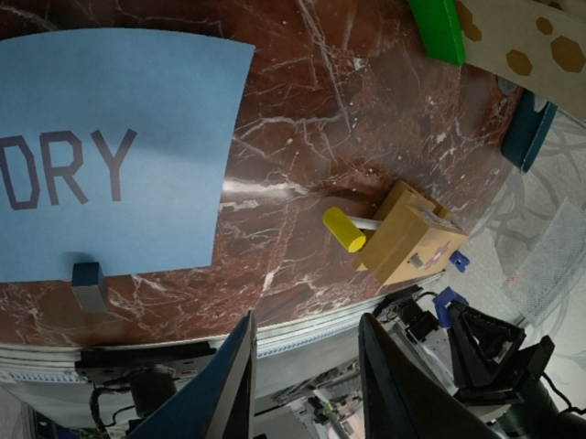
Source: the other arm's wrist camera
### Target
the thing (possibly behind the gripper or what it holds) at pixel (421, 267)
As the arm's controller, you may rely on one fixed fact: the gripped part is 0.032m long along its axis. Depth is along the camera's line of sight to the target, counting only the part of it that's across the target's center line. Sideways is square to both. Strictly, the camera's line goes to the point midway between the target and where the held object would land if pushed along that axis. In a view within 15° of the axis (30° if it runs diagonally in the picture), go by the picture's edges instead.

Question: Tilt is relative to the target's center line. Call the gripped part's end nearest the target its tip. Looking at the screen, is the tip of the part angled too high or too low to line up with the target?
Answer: Too high

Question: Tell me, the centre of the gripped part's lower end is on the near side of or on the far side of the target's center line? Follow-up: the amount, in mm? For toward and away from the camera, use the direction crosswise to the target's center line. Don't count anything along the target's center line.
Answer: Hard to tell from this view: probably between 12.0 mm to the near side and 7.0 mm to the far side. I'd look again from closer, or from another side.

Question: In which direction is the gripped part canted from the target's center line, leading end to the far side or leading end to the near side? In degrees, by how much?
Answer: 7° to the near side

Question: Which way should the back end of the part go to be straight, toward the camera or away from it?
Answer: Toward the camera, by 7°.
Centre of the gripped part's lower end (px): (440, 292)
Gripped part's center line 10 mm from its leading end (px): (446, 301)
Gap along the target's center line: 32.1 mm
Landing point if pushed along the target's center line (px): (418, 269)
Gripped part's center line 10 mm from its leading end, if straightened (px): (446, 300)
